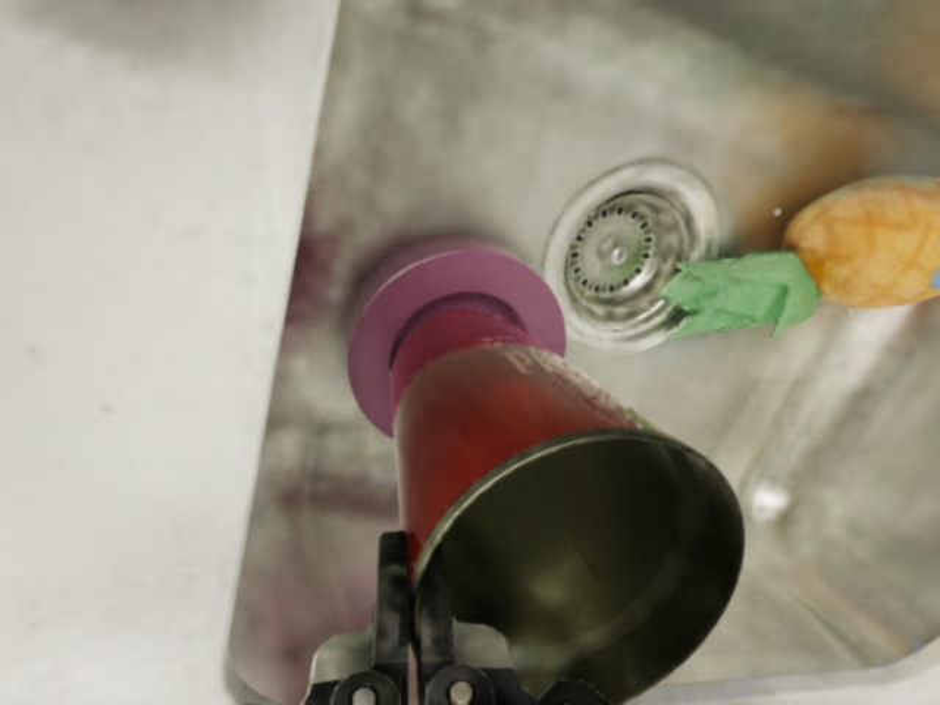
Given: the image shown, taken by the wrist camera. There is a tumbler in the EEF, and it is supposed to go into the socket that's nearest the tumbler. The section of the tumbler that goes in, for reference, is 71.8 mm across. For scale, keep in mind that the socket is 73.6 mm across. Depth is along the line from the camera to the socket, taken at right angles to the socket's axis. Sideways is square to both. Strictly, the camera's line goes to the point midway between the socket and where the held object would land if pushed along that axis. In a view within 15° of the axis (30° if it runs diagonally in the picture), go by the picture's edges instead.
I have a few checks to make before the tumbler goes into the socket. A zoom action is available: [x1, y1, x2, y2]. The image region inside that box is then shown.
[170, 60, 750, 640]
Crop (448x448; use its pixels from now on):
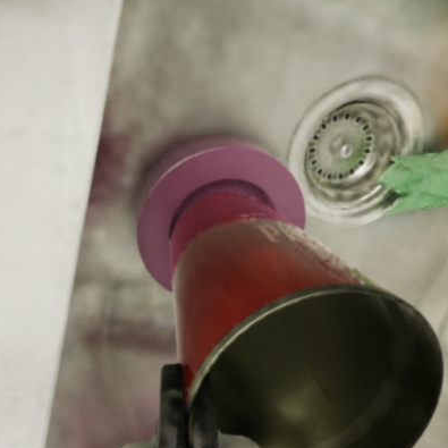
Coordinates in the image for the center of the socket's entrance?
(225, 231)
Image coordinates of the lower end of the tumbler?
(225, 244)
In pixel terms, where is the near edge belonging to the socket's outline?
(201, 185)
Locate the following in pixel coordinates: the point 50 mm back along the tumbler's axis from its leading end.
(246, 281)
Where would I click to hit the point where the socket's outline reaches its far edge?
(246, 271)
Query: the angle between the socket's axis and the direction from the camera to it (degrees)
31 degrees
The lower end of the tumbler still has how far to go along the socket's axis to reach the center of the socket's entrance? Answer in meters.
0.0170 m
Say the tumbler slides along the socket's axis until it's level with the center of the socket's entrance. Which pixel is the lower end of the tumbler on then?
(219, 232)
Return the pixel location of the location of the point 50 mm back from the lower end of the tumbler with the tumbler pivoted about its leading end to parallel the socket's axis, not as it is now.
(248, 290)
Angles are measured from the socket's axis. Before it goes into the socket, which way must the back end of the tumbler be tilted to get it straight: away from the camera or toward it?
The back end must be tilted 7° away from the camera.
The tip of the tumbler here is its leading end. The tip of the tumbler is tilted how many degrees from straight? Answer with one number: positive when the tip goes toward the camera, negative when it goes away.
-7°
